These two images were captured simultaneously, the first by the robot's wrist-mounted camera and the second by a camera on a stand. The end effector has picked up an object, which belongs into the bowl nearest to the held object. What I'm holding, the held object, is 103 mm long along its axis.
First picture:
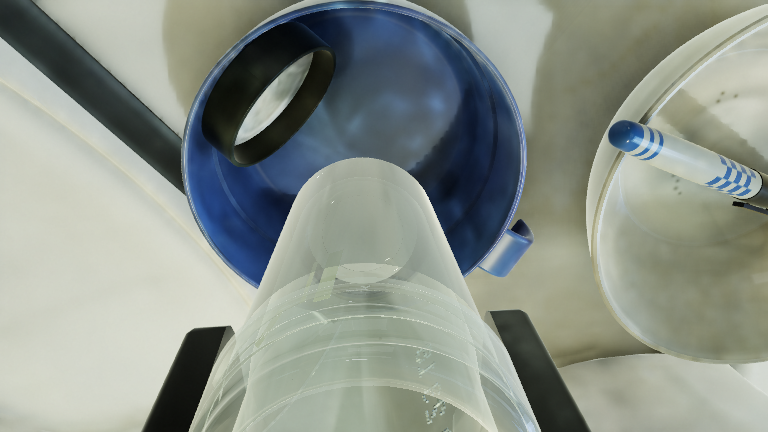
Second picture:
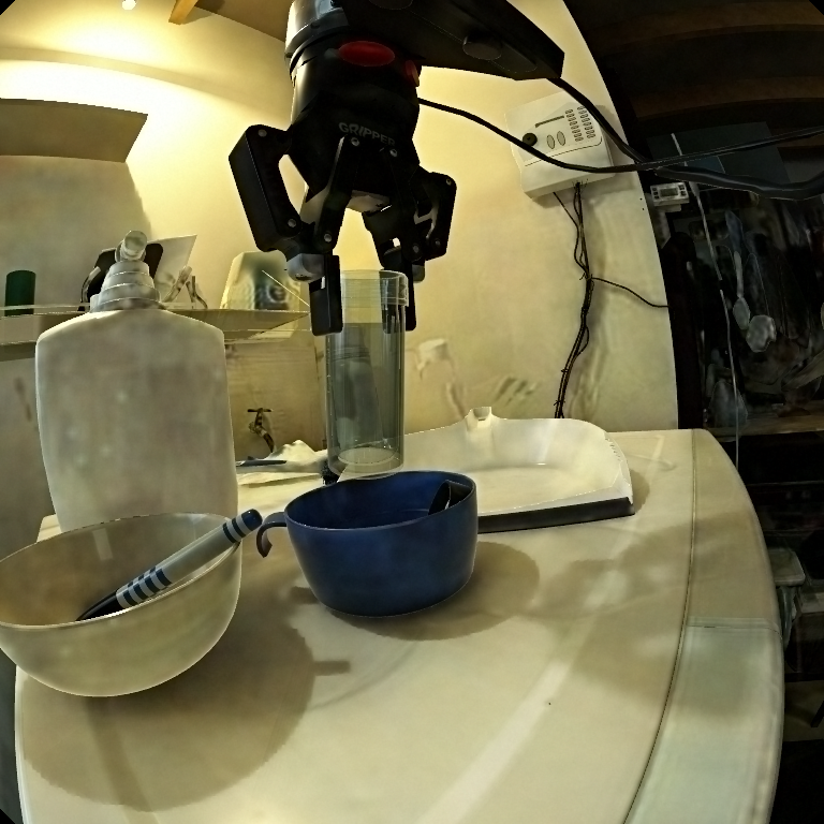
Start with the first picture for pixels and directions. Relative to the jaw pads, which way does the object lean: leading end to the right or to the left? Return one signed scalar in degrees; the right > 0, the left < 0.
1
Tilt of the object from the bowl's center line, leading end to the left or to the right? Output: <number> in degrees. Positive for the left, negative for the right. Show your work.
Leading end at (362, 227)
50 mm back along its center line: (363, 304)
If it were straight, that would be at (366, 345)
The difference has a component of 1.9 px to the left
At about 4.74 px/mm, that's 1.9 / 4.74 = 0.4 mm
Its rear end leans asin(0.4 / 50) = 0° that way
So: 0
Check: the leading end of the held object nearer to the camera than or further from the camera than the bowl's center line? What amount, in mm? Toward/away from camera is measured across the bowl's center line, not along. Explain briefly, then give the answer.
The first picture: leading end at (362, 227), bowl at (357, 182)
The second picture: leading end at (366, 466), bowl at (378, 494)
Let g be the gap along the axis, d the offset away from the first picture's camera, and s the offset to the right in the first picture
s ≈ 1.2 mm
In the first picture it looks 13.0 mm out along the axis: 0.44 g + 0.9 d - 0.01 s = 13.0
In the second picture it looks 16.6 mm out along the axis: 0.97 g + 0.22 d - 0.14 s = 16.6
Solving: g = 15.8 mm, d = 6.8 mm
So: Further, 6.8 mm
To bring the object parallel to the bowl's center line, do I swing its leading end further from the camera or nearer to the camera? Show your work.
If it were straight, the object would be seen about 31° from end-on
It's seen about 19° from end-on
Its rear end leans 31 - 19 = 12° nearer to the camera, so its leading end points further from the camera
So: Nearer
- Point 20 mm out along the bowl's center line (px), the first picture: (357, 213)
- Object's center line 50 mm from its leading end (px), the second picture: (364, 376)
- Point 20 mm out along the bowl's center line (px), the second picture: (373, 459)
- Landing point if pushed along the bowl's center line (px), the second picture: (370, 493)
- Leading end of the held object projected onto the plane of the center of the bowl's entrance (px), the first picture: (361, 201)
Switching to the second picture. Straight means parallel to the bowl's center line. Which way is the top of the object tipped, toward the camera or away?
toward
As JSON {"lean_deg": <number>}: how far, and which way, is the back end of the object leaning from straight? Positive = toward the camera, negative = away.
{"lean_deg": 10}
